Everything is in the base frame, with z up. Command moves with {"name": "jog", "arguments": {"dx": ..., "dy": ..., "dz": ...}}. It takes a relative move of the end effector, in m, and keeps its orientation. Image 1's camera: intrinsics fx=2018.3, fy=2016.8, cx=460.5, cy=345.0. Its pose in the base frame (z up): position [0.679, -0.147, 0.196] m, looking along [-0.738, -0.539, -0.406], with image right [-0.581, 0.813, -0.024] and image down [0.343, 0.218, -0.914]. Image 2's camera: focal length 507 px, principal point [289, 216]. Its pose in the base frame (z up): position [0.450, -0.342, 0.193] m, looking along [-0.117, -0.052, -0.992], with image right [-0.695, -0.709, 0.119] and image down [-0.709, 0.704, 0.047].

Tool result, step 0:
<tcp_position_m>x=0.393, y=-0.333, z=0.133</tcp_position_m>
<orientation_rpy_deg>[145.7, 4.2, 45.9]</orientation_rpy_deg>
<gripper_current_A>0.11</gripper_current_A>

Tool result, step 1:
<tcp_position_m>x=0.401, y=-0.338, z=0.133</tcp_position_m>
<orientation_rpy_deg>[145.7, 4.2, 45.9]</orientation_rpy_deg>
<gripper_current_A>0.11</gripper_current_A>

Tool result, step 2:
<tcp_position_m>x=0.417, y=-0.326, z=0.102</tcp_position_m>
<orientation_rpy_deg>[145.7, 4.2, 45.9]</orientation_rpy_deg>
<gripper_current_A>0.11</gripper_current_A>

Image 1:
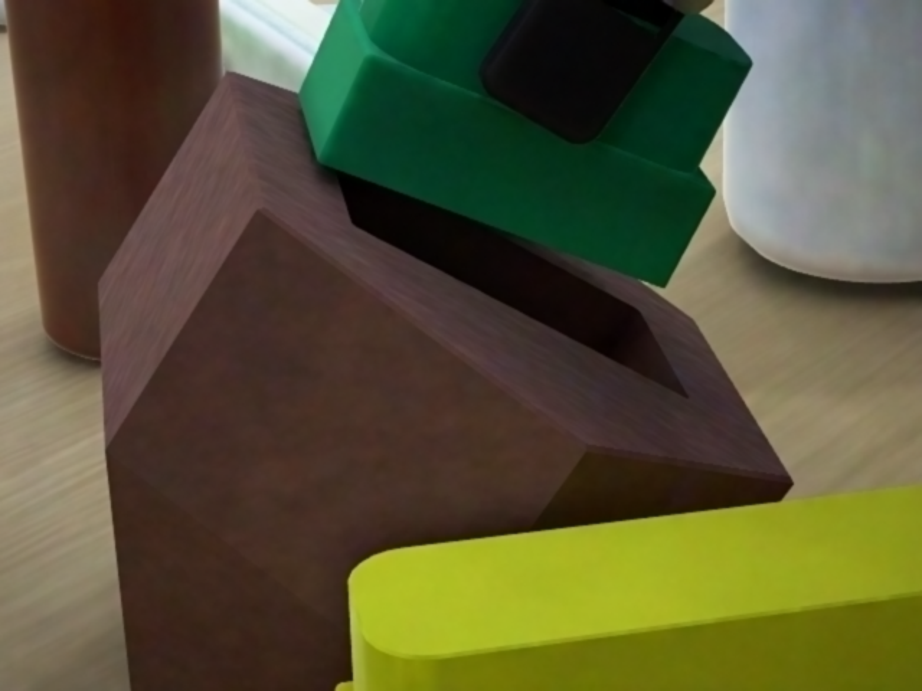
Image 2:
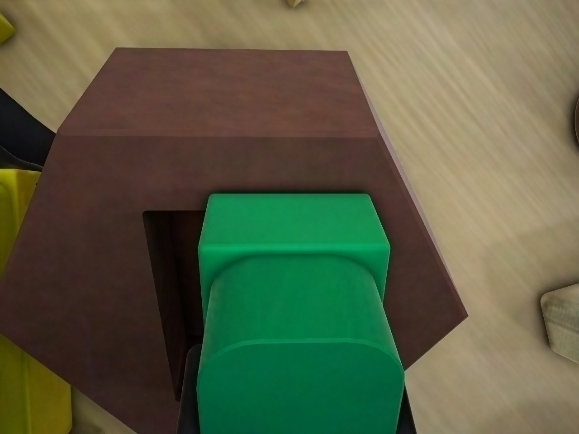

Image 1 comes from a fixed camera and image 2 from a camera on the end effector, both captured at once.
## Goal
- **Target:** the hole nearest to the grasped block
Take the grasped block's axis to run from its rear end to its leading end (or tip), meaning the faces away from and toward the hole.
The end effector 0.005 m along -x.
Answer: {"name": "jog", "arguments": {"dx": -0.005, "dy": 0.000, "dz": 0.000}}
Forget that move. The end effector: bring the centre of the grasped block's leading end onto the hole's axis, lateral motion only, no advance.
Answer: {"name": "jog", "arguments": {"dx": 0.005, "dy": 0.013, "dz": -0.005}}
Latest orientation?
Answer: [145.7, 4.2, 45.9]
